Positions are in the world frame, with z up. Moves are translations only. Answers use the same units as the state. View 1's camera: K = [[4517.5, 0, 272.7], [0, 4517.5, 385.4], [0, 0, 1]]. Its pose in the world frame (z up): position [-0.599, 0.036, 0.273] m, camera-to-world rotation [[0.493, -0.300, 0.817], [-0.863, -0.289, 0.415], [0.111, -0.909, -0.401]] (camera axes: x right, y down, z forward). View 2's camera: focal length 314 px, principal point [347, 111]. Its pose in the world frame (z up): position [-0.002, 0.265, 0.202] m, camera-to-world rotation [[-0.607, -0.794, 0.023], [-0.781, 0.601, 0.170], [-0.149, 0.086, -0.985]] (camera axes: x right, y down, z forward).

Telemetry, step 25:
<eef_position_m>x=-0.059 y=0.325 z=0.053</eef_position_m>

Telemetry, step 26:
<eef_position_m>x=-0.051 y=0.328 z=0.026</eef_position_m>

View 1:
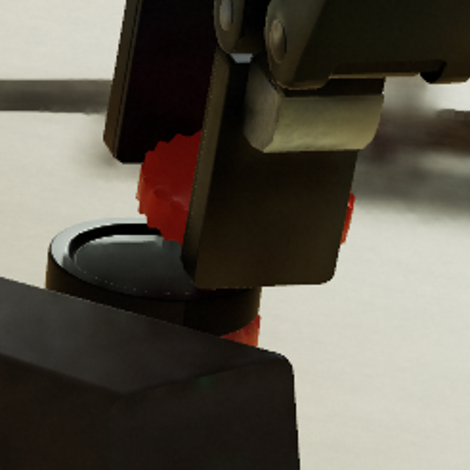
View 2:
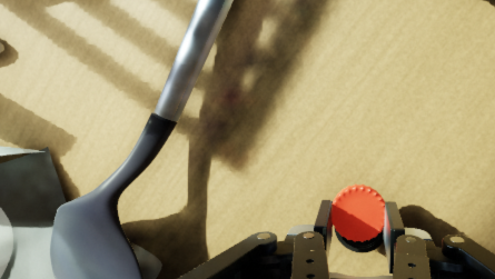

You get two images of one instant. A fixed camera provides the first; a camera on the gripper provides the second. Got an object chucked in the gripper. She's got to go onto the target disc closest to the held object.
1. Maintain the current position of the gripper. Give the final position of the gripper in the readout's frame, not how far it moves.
x=-0.051 y=0.328 z=0.026
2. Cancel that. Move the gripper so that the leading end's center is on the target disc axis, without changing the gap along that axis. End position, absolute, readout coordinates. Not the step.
x=-0.061 y=0.336 z=0.026
